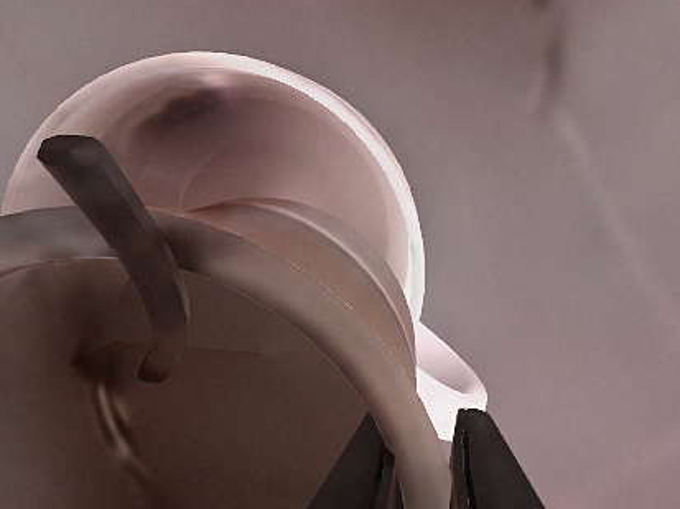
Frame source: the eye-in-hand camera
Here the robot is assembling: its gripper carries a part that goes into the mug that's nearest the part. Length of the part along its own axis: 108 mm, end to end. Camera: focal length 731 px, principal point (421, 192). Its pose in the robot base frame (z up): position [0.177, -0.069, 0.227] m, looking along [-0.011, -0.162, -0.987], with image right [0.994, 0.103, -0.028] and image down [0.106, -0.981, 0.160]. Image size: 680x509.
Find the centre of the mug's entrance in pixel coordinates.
(208, 272)
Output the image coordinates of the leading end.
(262, 349)
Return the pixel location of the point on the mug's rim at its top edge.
(198, 62)
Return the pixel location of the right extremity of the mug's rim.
(414, 273)
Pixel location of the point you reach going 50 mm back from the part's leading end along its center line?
(193, 441)
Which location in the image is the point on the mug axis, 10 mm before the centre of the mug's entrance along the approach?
(194, 284)
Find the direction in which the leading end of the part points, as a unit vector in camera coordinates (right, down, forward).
[0.01, -0.08, 1.00]
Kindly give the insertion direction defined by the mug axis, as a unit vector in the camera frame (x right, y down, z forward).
[0.03, -0.16, 0.99]
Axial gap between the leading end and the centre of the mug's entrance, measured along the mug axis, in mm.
5.5 mm
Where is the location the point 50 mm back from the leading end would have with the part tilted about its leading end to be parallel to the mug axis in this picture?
(187, 463)
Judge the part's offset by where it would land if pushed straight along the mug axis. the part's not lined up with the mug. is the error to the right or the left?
to the right
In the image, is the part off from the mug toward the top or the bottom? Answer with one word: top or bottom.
bottom
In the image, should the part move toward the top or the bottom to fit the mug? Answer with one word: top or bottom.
top
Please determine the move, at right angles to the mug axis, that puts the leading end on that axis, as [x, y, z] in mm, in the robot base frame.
[-15.1, 15.4, 0.0]
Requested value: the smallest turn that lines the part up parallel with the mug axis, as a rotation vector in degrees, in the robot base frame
[4, -1, 0]
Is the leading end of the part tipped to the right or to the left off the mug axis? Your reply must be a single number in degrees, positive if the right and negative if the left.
-1
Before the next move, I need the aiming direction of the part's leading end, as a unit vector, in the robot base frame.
[-0.01, -0.08, -1.00]
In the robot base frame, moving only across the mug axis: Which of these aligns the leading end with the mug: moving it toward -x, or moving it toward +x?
-x
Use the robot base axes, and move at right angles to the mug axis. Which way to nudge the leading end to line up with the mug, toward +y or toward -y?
+y
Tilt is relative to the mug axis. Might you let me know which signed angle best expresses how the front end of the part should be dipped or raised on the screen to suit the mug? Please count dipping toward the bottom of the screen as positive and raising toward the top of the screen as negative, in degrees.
-4°
